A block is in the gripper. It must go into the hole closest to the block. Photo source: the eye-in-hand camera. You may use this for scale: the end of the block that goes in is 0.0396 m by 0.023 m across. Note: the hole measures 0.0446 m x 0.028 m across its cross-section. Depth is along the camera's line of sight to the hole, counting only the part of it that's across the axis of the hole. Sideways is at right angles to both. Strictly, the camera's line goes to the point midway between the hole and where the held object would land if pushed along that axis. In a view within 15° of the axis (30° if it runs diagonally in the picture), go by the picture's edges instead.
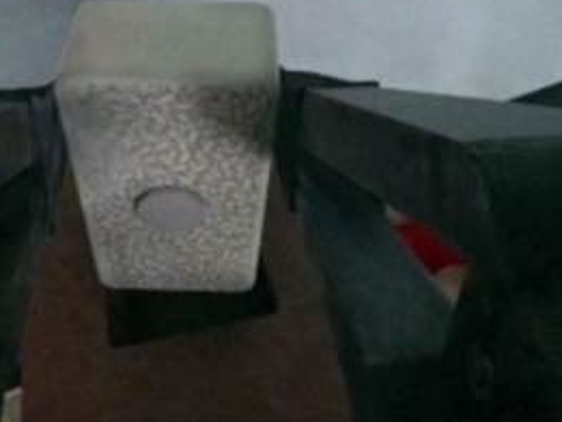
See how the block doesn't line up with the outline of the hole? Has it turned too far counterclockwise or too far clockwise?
clockwise
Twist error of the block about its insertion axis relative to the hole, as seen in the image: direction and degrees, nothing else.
clockwise 11.8°
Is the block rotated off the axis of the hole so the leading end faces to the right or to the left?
left
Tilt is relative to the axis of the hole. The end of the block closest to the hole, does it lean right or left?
It leans left.
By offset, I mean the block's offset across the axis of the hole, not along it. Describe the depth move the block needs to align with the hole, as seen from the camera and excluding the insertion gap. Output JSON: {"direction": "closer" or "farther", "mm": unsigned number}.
{"direction": "closer", "mm": 6}
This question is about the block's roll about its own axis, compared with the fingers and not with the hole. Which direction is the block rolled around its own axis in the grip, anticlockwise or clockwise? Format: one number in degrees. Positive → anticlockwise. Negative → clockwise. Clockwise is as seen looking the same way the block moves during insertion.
-5.4
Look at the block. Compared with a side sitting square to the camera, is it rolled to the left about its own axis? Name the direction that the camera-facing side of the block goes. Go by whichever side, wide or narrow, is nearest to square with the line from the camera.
yes
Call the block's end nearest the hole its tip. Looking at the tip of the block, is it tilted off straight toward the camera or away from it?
Toward
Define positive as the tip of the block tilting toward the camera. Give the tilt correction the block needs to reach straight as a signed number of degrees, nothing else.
-2.0
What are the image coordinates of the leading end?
x=180, y=252
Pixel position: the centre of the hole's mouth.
x=186, y=280
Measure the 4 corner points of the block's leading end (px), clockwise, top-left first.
x=117, y=215, x=249, y=219, x=249, y=294, x=104, y=289
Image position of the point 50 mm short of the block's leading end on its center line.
x=169, y=122
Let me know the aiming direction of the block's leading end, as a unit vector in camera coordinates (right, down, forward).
[0.00, 0.67, 0.74]
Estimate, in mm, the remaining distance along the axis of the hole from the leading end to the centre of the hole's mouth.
6 mm
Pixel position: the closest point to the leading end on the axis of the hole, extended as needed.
x=183, y=271
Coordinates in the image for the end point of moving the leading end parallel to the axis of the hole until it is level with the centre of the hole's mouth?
x=183, y=262
